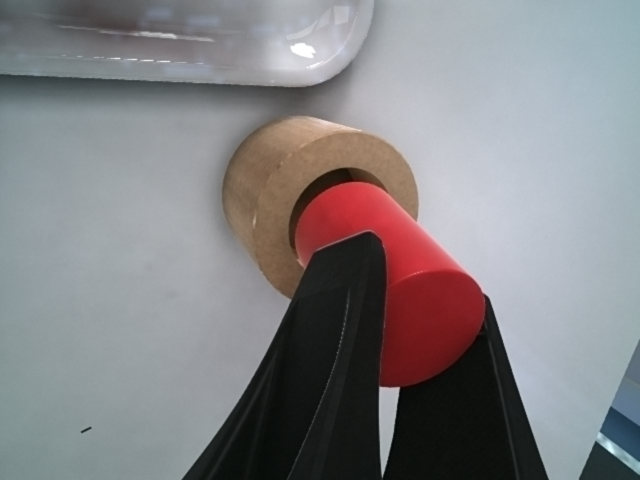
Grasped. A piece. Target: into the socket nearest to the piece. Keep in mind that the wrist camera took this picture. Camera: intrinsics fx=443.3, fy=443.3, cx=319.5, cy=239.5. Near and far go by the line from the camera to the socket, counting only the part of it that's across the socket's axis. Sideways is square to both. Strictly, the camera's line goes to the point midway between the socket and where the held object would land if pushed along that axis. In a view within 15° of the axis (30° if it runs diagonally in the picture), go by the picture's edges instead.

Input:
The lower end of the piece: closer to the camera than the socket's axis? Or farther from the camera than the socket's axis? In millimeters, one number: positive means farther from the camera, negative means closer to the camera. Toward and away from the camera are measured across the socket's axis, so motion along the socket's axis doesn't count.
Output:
-5
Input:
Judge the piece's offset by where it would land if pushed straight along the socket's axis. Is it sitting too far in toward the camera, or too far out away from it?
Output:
Too far in toward the camera
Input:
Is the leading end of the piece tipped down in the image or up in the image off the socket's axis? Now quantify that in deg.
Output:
up, 11°
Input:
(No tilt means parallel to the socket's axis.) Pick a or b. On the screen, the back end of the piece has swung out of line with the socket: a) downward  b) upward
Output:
a
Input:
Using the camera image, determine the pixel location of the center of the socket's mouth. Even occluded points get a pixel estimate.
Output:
[342, 224]
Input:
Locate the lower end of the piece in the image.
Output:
[347, 232]
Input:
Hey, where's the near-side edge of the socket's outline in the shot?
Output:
[300, 194]
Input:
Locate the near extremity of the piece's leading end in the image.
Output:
[307, 204]
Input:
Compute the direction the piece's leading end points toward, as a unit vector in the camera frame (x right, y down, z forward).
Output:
[-0.28, -0.49, 0.83]
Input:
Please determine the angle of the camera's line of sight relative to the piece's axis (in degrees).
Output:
35°
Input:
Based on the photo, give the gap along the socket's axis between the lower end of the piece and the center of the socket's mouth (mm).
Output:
13 mm
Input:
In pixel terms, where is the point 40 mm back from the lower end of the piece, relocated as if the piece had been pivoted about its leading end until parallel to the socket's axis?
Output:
[423, 285]
